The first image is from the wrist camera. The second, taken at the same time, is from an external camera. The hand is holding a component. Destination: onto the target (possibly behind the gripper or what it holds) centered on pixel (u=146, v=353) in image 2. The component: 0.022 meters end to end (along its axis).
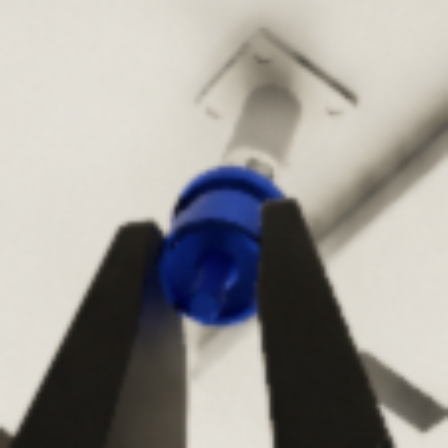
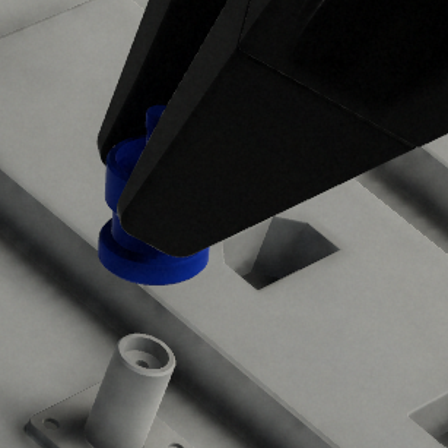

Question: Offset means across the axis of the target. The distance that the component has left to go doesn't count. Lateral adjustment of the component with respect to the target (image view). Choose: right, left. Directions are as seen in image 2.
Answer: Right
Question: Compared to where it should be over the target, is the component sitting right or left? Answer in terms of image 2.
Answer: left
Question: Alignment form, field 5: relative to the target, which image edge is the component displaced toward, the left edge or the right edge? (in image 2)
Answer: Left edge
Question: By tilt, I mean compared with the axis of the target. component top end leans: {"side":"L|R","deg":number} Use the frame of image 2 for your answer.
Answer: {"side":"L","deg":16}
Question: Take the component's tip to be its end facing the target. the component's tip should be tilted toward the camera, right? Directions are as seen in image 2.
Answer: no
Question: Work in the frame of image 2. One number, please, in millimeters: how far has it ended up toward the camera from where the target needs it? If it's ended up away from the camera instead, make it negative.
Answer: -1 mm
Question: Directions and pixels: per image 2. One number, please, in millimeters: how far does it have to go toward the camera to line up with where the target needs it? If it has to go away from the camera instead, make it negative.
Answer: +1 mm
